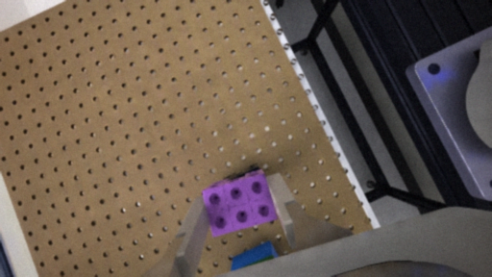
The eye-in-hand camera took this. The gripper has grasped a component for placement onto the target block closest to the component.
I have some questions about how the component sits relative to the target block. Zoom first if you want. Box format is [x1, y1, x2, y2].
[190, 150, 290, 250]
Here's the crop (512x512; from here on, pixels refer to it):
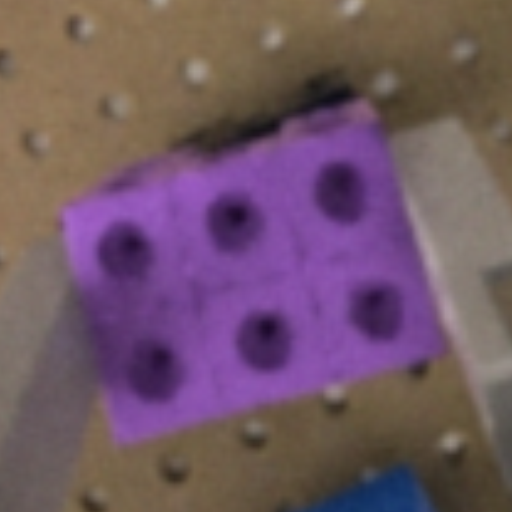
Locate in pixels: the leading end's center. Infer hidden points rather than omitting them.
(264, 223)
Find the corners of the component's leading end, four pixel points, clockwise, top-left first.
(114, 168), (366, 97), (418, 279), (160, 351)
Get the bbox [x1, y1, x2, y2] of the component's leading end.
[114, 97, 418, 351]
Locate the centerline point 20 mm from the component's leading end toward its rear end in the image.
(258, 248)
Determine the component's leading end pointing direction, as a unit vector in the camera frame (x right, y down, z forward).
[0.04, 0.10, 0.99]
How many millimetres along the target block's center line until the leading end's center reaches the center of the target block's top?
Can't tell exactly from this far: probably 0 to 21 mm. A closer look would settle it.
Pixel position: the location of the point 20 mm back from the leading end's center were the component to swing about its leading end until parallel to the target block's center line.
(257, 256)
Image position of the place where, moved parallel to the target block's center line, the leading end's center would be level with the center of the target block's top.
(268, 205)
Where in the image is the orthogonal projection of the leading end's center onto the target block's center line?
(276, 224)
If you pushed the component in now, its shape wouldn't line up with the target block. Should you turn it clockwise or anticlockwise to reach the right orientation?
Turn it anticlockwise.
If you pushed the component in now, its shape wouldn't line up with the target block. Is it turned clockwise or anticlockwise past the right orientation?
It's turned clockwise past it.
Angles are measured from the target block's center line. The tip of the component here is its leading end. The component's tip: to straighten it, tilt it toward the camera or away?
Toward, by 4°.
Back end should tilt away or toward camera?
away
